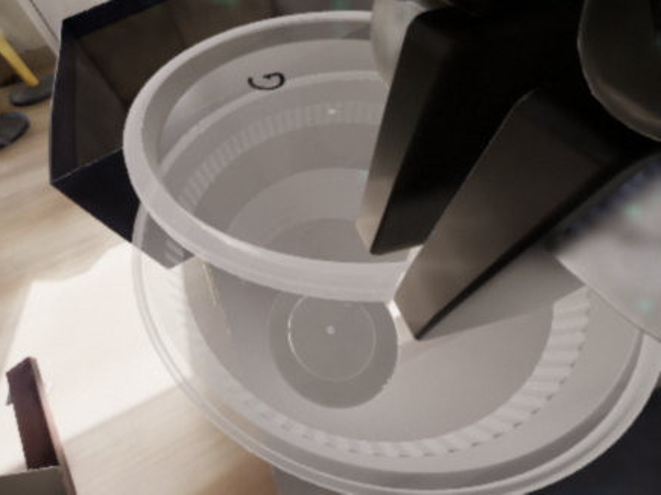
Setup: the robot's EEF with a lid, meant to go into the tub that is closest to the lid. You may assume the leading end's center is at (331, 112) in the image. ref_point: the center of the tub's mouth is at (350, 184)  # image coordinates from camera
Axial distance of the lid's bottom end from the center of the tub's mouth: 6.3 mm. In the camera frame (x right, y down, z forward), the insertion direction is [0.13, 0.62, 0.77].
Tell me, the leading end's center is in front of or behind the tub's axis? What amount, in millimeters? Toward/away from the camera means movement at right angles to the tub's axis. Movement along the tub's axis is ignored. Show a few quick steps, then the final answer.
Leading end at (331, 112), tub at (350, 184)
Gap along the axis ≈ 6.3 mm
Pushed straight in, it lands at (331, 130)
Its miss has a component of 53.6 px away from the viewer
Scale that way ≈ 2.34 px/mm
Offset = 53.6 / 2.34 = 22.9 mm
Answer: behind, 22.9 mm

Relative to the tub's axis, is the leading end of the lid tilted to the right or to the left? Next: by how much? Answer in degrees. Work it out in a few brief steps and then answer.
Leading end at (331, 112)
10 mm back along its center line: (335, 80)
If it were straight, that would be at (333, 80)
The difference has a component of 2.1 px to the right
At about 3.75 px/mm, that's 2.1 / 3.75 = 0.6 mm
Its tail end leans asin(0.6 / 10) = 3° that way, so its leading end points to the left
Answer: left, 3°

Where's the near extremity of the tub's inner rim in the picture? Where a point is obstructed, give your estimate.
(340, 465)

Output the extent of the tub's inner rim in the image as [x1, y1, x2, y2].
[144, 77, 643, 468]

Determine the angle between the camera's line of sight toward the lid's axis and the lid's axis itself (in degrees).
56°

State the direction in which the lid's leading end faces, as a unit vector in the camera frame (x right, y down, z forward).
[0.07, 0.62, 0.78]
